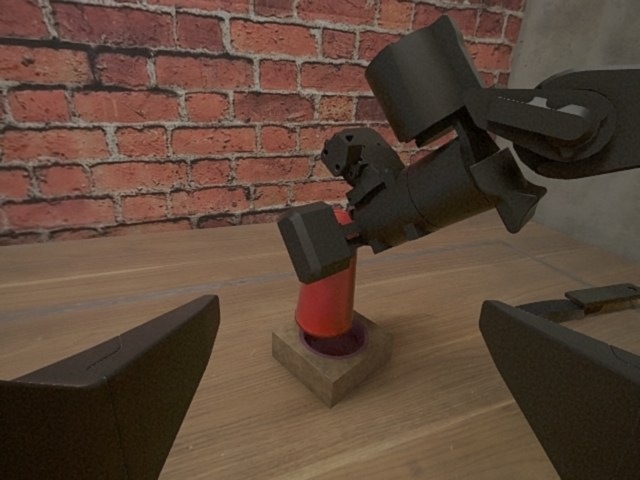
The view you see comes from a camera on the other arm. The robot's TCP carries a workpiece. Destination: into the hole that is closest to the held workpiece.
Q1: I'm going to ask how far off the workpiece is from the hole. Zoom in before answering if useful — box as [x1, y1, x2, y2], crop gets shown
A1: [230, 210, 400, 380]
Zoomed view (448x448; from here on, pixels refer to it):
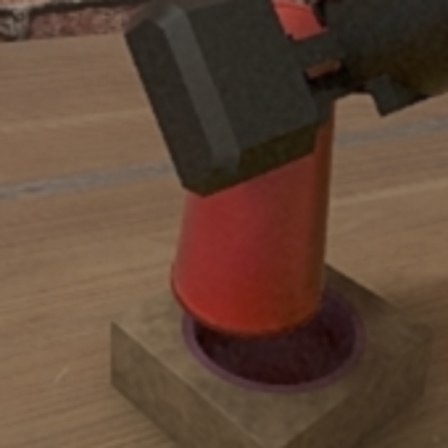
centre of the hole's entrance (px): (274, 325)
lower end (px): (247, 282)
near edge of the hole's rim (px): (270, 384)
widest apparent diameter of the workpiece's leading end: 155 px
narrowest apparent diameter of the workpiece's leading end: 104 px
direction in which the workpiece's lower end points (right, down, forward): [-0.09, 0.88, 0.47]
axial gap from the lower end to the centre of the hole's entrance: 24.0 mm
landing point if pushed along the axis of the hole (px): (244, 322)
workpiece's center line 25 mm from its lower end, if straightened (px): (250, 239)
